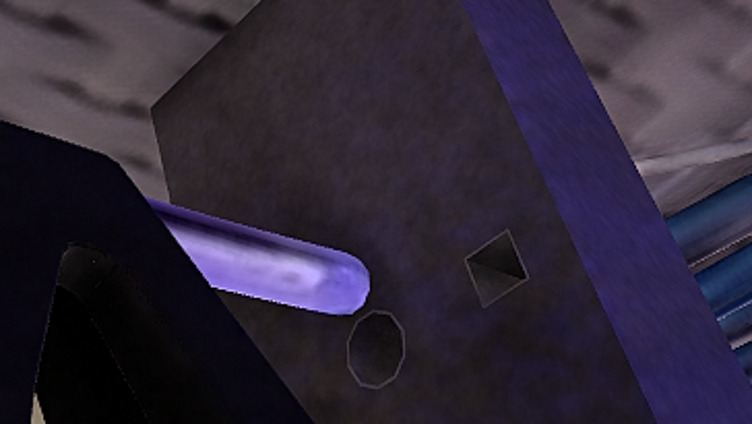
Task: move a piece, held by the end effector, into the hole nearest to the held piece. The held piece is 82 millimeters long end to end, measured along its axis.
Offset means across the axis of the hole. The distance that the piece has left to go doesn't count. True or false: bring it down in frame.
True
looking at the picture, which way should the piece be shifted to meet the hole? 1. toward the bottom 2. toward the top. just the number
1
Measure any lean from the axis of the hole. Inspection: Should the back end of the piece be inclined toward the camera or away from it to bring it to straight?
The back end should be inclined 3.7° toward the camera.
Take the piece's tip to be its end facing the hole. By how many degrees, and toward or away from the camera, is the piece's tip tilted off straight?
3.7 degrees, toward the camera.
